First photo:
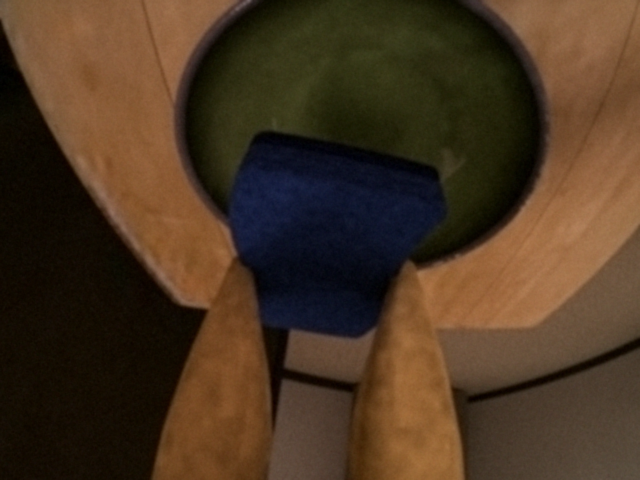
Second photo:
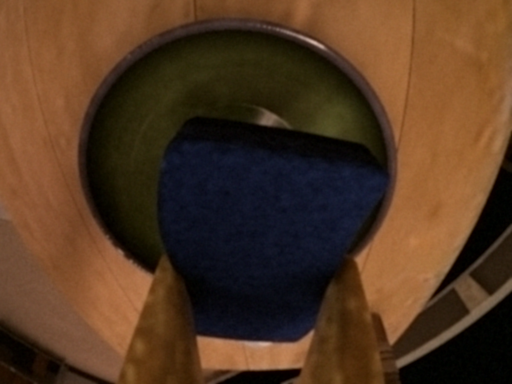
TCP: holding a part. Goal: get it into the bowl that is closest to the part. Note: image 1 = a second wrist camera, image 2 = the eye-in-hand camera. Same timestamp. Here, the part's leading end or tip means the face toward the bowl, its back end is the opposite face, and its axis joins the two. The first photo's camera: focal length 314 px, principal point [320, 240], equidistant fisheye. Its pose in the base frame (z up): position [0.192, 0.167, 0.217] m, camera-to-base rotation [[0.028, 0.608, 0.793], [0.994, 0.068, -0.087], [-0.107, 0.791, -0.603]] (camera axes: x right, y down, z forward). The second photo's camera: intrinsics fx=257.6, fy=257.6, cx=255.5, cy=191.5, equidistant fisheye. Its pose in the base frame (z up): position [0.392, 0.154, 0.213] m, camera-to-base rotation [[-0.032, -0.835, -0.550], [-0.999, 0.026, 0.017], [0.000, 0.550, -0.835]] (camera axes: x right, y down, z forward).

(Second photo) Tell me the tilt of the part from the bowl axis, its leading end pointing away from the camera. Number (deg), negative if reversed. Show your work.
Leading end at [257, 247]
20 mm back along its center line: [257, 283]
If it were straight, that would be at [257, 283]
The difference has a component of 0.4 px further from the camera
At about 1.47 px/mm, that's 0.4 / 1.47 = 0.3 mm
Its back end leans asin(0.3 / 20) = 1° that way, so its leading end points nearer to the camera
=> -1

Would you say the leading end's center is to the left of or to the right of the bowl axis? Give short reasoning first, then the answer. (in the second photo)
Leading end at [257, 247], bowl at [231, 207]
Gap along the axis ≈ 41.8 mm
Pushed straight in, it lands at [257, 195]
Its miss has a component of 25.2 px to the right
Scale that way ≈ 1.69 px/mm
Offset = 25.2 / 1.69 = 14.9 mm
=> Right

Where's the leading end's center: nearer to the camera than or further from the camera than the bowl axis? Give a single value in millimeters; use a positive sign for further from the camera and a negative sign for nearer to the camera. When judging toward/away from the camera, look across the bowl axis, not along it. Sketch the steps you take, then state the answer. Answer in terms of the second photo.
The second photo: leading end at [257, 247], bowl at [231, 207]
The first photo: leading end at [324, 244], bowl at [361, 174]
Let g be the gap along the axis, d the offset away from the second photo's camera, and s the offset to the right in the second photo
s ≈ 14.8 mm
In the second photo it looks 16.6 mm out along the axis: 0.6 g + 0.79 d - 0.06 s = 16.6
In the first photo it looks 32.6 mm out along the axis: 0.65 g - 0.75 d - 0.12 s = 32.6
Solving: g = 41.8 mm, d = -9.6 mm
=> -9.6
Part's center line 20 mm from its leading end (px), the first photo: [319, 282]
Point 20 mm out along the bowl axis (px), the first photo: [360, 201]
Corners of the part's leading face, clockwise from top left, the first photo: [237, 127], [444, 158], [370, 307], [257, 292]
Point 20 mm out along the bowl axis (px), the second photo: [228, 229]
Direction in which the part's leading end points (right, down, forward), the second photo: [0.00, -0.56, 0.83]
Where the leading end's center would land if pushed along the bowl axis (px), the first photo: [331, 183]

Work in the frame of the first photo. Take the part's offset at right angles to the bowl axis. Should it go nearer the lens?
Yes

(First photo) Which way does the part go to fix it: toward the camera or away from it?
Toward the camera, 8.3 mm.
